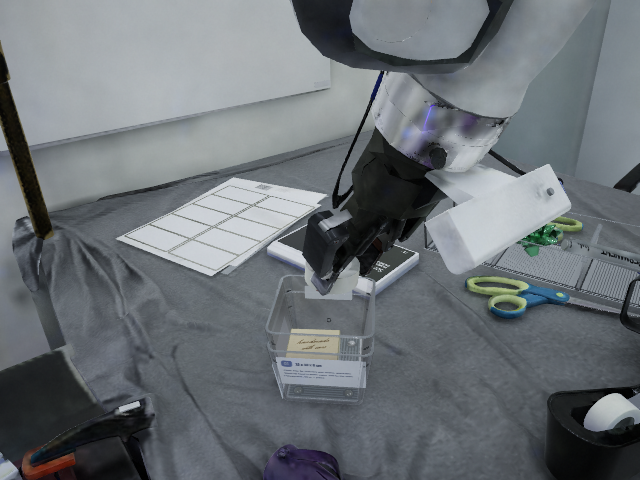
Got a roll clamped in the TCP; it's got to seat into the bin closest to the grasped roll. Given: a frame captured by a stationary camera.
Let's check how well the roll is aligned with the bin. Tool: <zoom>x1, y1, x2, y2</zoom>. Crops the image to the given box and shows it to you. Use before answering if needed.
<zoom>250, 200, 440, 390</zoom>
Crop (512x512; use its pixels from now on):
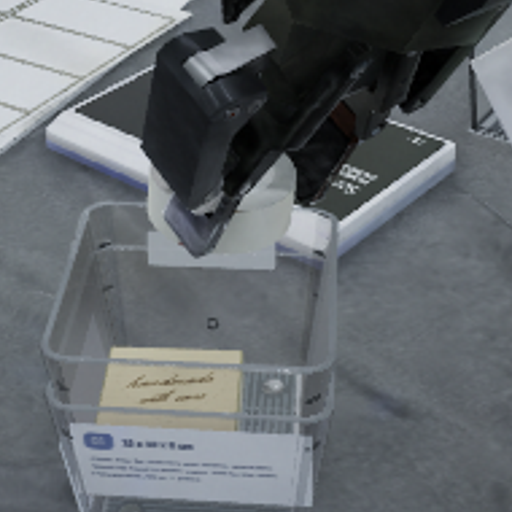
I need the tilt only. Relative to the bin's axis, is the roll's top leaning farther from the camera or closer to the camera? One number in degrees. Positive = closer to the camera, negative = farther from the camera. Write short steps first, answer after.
If it were straight, the roll would be seen about 57° from end-on
It's seen about 55° from end-on
Its top leans 57 - 55 = 2° closer to the camera, so its lower end points farther from the camera
Final answer: +2
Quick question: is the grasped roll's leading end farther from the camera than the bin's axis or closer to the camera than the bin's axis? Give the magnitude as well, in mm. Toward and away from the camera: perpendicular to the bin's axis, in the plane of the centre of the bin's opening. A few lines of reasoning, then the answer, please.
Lower end at (219, 211), bin at (198, 278)
Gap along the axis ≈ 16.1 mm
Pushed straight in, it lands at (220, 247)
Its miss has a component of 29.9 px farther from the camera
Scale that way ≈ 1.55 px/mm
Offset = 29.9 / 1.55 = 19.3 mm
Final answer: 19.3 mm farther
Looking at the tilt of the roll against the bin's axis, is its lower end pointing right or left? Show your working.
Lower end at (219, 211)
10 mm back along its center line: (221, 189)
If it were straight, that would be at (218, 188)
The difference has a component of 2.5 px right
At about 2.74 px/mm, that's 2.5 / 2.74 = 0.9 mm
Its top leans asin(0.9 / 10) = 5° that way, so its lower end points left
Final answer: left
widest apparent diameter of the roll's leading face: 144 px
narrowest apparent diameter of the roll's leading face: 83 px
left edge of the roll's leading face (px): (146, 208)
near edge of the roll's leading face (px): (220, 255)
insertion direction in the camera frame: [0.03, 0.88, 0.47]
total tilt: 6°
